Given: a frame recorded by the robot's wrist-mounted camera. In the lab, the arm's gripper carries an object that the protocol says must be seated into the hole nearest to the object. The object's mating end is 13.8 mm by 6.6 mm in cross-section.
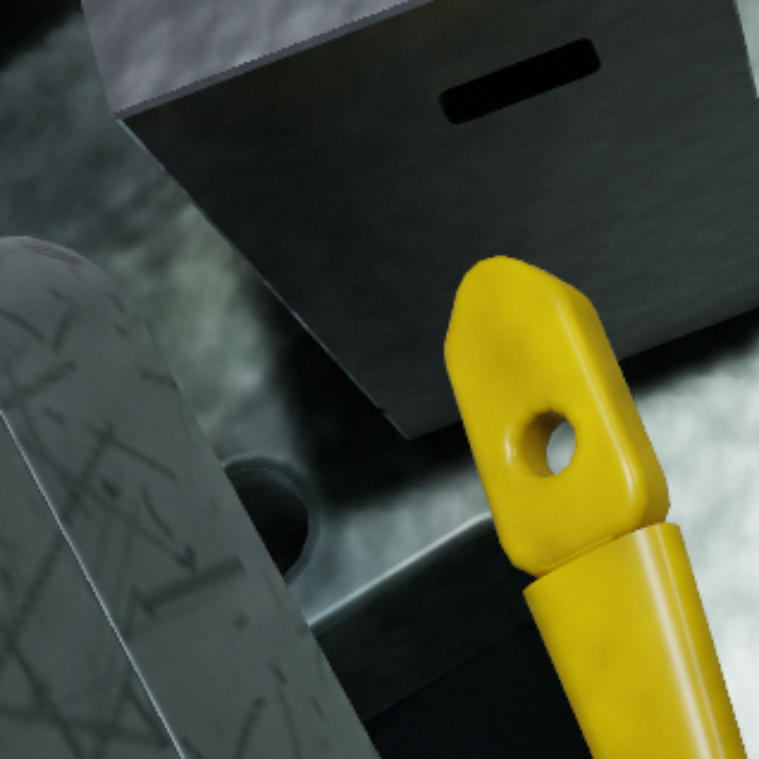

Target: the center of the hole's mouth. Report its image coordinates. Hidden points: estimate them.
[519, 82]
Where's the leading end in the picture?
[494, 265]
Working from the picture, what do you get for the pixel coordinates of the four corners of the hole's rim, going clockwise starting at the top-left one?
[433, 94], [590, 35], [603, 70], [452, 127]
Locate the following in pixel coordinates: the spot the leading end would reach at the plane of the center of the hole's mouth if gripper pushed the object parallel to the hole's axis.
[444, 116]
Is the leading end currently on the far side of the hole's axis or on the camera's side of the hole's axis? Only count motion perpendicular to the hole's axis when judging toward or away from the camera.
Far side
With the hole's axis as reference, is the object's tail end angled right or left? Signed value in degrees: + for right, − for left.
+1
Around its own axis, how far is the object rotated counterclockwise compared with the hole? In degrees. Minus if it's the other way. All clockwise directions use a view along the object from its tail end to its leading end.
+19
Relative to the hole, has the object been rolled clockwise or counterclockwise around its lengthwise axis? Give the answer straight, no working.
Counterclockwise
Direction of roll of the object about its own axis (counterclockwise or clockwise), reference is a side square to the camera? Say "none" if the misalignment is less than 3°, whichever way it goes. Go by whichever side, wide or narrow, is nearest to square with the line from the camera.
Counterclockwise
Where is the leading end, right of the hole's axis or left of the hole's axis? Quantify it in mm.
Left, 7 mm
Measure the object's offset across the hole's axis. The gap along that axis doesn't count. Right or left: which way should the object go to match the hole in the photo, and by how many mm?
Right, 7 mm
